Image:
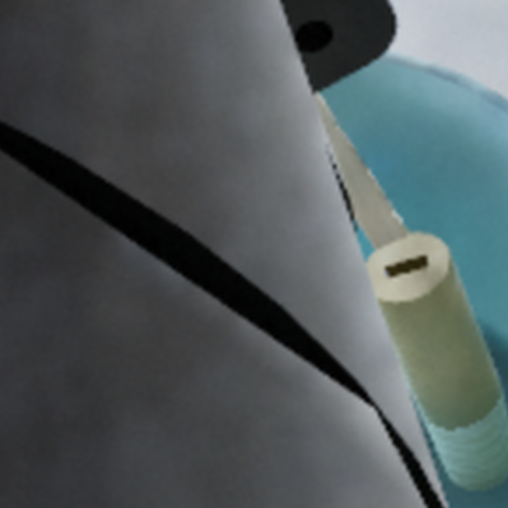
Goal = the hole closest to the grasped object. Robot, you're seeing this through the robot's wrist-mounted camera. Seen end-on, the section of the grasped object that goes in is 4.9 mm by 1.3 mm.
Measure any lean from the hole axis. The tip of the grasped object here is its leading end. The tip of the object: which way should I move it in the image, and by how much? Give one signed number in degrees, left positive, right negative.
9°

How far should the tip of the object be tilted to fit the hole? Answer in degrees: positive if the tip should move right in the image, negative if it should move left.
-9°

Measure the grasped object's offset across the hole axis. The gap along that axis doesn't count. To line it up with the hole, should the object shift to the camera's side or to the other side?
the camera's side

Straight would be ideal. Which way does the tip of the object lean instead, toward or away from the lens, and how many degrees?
Toward the lens, 11°

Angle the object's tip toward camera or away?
away

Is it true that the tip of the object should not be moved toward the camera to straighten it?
Yes
